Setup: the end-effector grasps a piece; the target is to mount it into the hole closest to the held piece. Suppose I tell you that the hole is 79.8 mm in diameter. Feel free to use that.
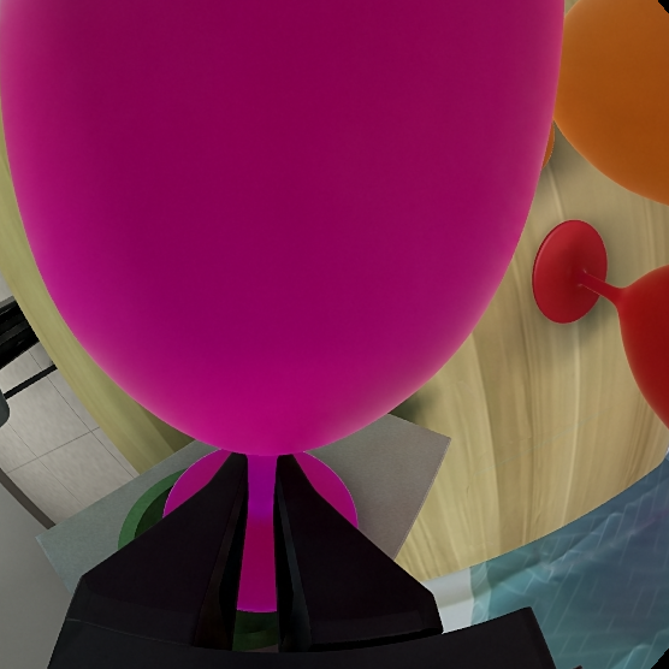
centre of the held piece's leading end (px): (260, 519)
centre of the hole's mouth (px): (232, 540)
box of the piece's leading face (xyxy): [163, 445, 356, 611]
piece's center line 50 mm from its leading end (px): (262, 445)
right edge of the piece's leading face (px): (354, 512)
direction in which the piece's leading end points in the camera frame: [-0.04, 0.83, 0.56]
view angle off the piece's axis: 25 degrees
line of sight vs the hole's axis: 31 degrees
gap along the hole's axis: 7.6 mm
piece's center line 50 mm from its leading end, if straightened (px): (263, 423)
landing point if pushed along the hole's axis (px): (260, 529)

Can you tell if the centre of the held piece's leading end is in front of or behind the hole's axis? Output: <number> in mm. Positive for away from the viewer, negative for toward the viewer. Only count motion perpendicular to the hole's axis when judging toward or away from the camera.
5.3

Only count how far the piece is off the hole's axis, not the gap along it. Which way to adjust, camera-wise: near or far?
Near.

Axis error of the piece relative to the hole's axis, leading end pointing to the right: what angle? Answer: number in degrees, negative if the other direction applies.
1

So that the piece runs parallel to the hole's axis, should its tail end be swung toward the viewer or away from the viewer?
away

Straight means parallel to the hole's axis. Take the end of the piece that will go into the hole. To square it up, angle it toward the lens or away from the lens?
Toward the lens
